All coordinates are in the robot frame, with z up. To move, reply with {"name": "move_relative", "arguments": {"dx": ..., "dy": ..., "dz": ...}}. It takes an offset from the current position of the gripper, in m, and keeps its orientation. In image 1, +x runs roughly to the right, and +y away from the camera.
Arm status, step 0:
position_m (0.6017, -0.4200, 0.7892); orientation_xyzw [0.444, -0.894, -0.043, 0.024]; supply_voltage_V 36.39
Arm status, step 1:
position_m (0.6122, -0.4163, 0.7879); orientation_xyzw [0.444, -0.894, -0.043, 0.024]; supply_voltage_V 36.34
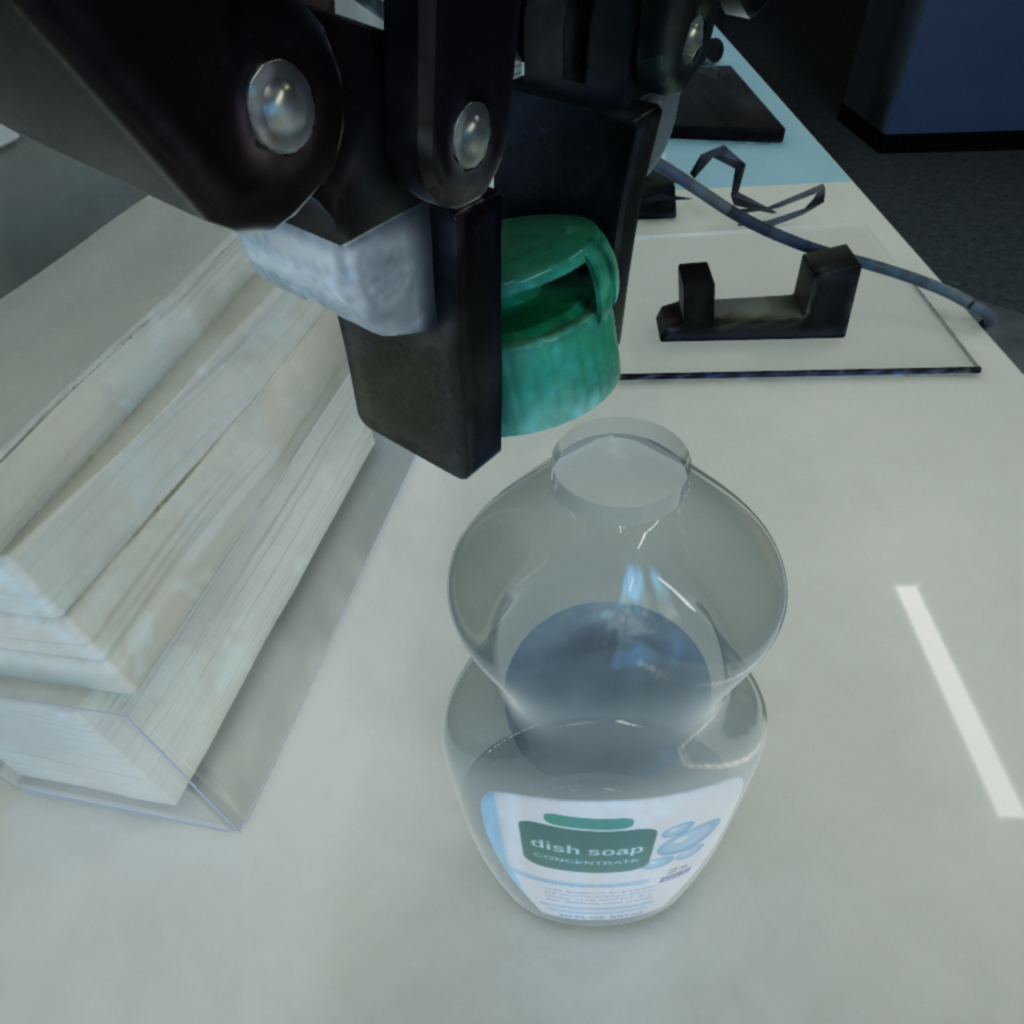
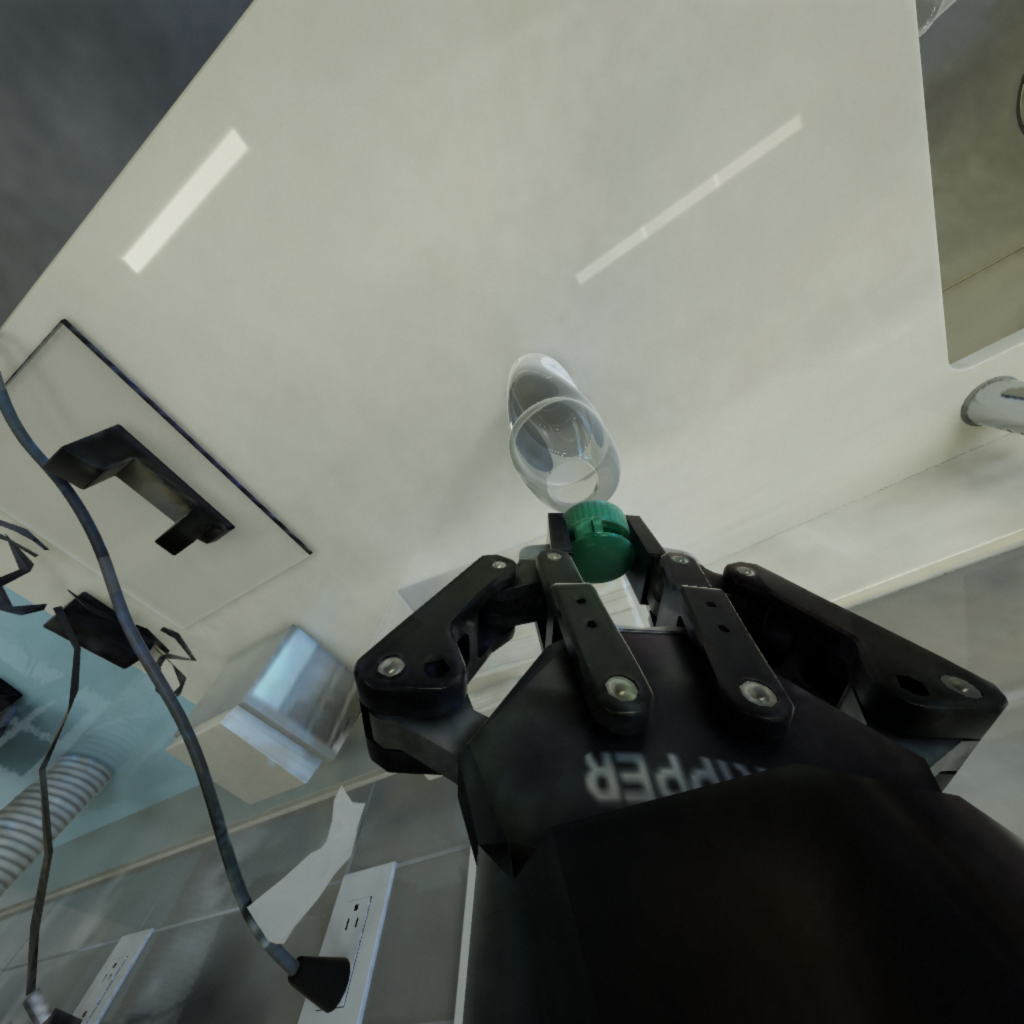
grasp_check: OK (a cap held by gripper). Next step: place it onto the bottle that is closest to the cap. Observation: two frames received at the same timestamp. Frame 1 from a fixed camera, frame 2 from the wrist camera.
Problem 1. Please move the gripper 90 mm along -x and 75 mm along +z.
{"name": "move_relative", "arguments": {"dx": -0.0900, "dy": 0.0000, "dz": 0.0750}}

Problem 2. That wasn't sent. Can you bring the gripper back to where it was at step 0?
{"name": "move_relative", "arguments": {"dx": -0.0105, "dy": -0.0037, "dz": 0.0013}}

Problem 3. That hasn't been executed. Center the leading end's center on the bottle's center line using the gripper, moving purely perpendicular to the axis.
{"name": "move_relative", "arguments": {"dx": 0.0154, "dy": -0.0017, "dz": 0.0000}}
